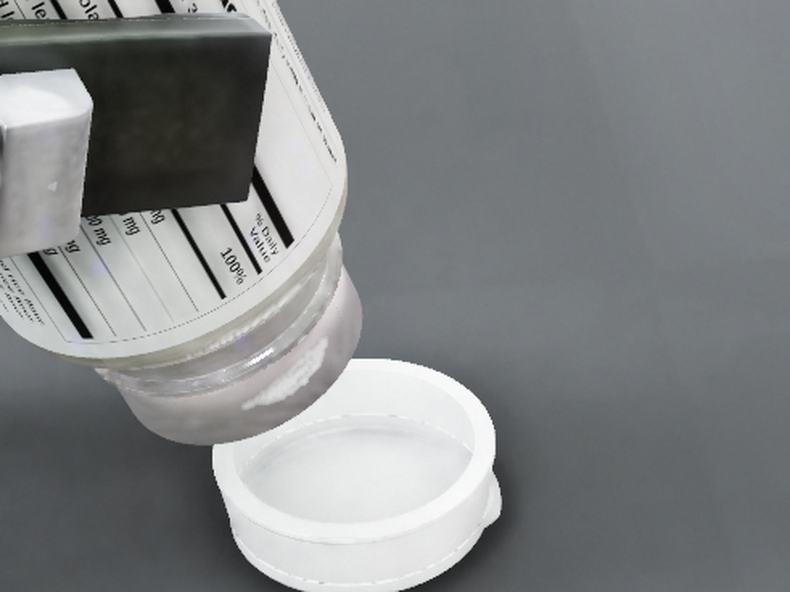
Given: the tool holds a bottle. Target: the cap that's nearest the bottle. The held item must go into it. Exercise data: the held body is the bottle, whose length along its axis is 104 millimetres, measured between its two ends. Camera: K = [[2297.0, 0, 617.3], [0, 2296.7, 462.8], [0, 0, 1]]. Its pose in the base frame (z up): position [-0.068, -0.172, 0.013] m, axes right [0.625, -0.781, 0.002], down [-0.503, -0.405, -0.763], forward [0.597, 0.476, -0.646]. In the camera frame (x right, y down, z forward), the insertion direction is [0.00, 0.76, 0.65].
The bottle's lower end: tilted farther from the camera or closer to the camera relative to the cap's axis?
Farther

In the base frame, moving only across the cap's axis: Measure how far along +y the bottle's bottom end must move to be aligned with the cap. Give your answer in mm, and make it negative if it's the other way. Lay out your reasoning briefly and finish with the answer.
Move right ≈ 14.2 mm, along [0.75, -0.66, 0.00]
Move farther from the camera ≈ 0.8 mm, along [0.66, 0.75, 0.00]
y: 14.2 × -0.66 + 0.8 × 0.75 = -8.8 mm
Answer: -8.8

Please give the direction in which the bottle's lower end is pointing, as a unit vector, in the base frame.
[0.30, -0.08, -0.95]

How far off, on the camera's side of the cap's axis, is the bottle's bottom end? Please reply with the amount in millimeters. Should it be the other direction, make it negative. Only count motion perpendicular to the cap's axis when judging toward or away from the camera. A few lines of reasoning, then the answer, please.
Lower end at [242, 345], cap at [354, 443]
Gap along the axis ≈ 20.4 mm
Pushed straight in, it lands at [257, 457]
Its miss has a component of 3.3 px closer to the camera
Scale that way ≈ 4.37 px/mm
Offset = 3.3 / 4.37 = 0.8 mm
Answer: 0.8

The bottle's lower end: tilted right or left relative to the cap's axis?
Right

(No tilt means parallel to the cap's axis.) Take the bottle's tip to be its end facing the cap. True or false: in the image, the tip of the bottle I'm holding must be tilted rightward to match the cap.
False

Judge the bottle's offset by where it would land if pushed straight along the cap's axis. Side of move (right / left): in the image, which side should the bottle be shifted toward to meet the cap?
Right

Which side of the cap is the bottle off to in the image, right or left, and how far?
Left, 14.2 mm

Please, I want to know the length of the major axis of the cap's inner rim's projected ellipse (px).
244 px

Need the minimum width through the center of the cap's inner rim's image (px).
154 px

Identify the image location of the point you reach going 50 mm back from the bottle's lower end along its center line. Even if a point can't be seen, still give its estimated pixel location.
[90, 82]

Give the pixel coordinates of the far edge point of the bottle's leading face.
[230, 261]

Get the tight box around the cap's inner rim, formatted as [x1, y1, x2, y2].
[232, 369, 475, 524]

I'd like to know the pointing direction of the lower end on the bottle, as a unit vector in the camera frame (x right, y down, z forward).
[0.25, 0.61, 0.75]

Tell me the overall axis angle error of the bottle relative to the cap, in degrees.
18°
